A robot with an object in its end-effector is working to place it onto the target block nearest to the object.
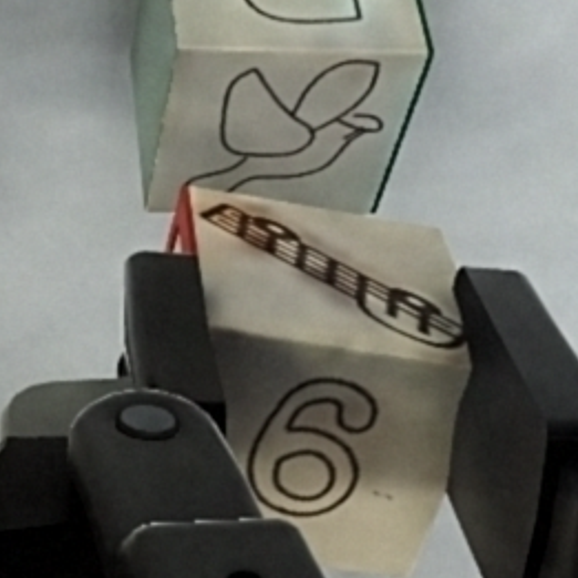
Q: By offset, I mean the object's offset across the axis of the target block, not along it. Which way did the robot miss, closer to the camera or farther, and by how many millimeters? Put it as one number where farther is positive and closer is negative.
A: +2.3 mm

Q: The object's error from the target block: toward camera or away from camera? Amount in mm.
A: Away from camera, 2.3 mm.

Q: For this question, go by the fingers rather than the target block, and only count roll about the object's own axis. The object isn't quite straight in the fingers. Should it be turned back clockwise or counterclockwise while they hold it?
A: It should be turned back counterclockwise, 6.8 degrees.

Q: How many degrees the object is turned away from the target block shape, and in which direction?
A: 6.0° clockwise

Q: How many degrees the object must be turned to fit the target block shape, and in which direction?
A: 6.0° counterclockwise

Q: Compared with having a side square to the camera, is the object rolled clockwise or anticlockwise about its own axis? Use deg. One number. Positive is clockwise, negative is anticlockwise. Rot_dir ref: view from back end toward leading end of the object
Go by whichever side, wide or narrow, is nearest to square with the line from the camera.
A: +23.0

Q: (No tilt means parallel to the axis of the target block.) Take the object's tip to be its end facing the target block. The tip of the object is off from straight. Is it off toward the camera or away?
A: away

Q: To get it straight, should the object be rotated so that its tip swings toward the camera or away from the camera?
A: Toward the camera

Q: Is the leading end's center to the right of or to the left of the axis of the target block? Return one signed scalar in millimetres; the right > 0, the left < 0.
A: -3.9

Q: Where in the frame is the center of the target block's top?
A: (282, 138)

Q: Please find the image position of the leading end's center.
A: (280, 309)

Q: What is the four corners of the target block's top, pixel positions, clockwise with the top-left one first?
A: (175, 46), (436, 52), (376, 217), (143, 215)

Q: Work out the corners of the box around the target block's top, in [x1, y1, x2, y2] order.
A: [143, 46, 436, 217]

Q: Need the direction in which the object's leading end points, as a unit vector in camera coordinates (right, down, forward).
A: [0.00, -0.58, 0.81]

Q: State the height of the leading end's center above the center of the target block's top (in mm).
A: 24.5

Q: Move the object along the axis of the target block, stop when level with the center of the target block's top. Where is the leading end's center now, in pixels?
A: (254, 156)
